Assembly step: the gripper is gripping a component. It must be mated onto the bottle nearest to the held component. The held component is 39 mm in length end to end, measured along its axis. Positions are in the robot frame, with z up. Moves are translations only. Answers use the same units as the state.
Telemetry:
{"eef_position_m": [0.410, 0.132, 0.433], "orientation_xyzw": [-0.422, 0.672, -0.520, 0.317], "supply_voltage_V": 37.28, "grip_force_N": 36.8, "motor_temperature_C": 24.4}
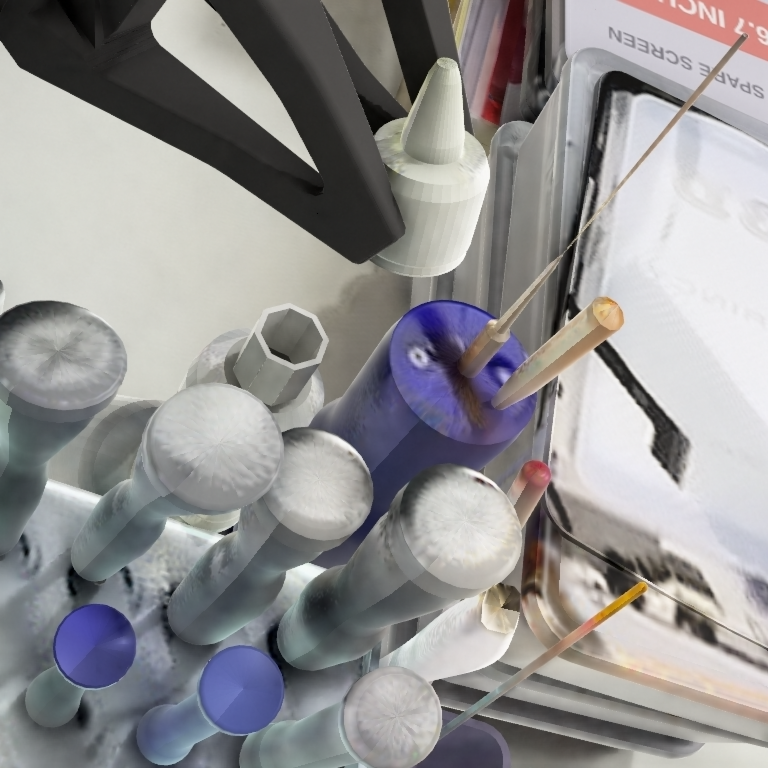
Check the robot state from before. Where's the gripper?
[0.410, 0.132, 0.433]
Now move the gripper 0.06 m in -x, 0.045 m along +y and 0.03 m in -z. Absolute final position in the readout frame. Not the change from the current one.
[0.350, 0.177, 0.403]
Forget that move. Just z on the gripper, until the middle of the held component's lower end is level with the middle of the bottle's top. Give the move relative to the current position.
[0.000, 0.000, -0.054]
